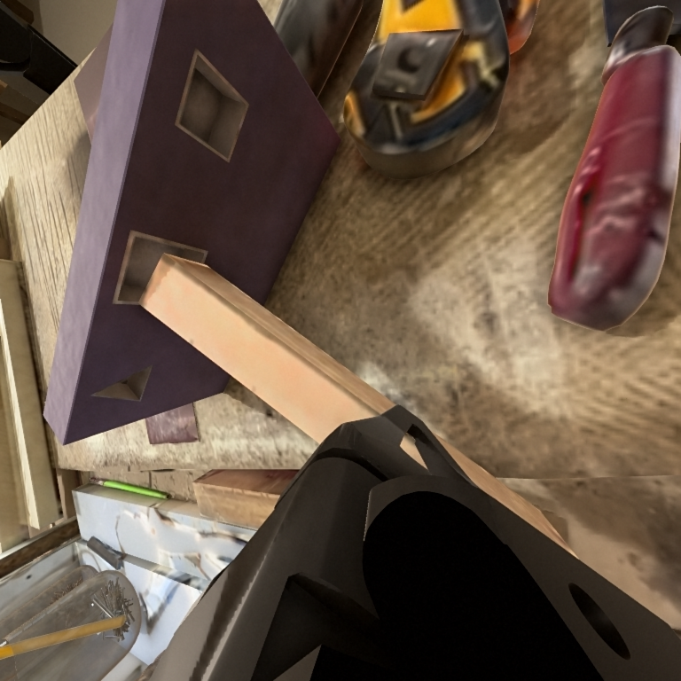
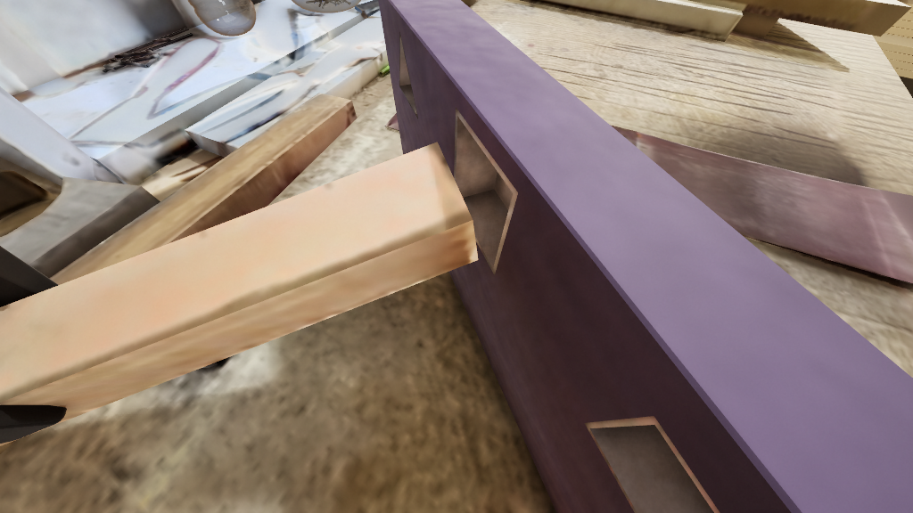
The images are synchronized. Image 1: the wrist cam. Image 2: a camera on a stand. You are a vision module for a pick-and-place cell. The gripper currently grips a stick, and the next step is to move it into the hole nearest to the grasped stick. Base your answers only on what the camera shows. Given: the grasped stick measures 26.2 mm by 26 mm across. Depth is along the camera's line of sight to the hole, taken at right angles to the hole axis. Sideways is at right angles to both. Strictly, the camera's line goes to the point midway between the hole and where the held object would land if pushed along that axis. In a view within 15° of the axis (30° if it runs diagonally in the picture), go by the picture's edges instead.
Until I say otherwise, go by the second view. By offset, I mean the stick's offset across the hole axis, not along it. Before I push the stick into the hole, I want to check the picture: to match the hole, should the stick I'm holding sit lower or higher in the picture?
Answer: higher

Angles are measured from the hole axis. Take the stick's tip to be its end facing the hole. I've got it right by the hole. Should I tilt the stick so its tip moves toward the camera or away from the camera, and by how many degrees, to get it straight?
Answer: Tip away from the camera, 10.9°

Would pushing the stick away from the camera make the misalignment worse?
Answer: Yes

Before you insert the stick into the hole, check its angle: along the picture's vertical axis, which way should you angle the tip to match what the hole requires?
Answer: Down

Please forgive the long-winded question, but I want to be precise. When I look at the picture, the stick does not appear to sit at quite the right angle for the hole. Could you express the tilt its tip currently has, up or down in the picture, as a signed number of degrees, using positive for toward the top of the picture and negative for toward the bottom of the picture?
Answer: +5.3°

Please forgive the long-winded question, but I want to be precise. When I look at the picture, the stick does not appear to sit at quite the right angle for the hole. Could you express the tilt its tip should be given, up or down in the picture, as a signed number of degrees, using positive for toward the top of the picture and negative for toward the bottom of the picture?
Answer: -5.3°
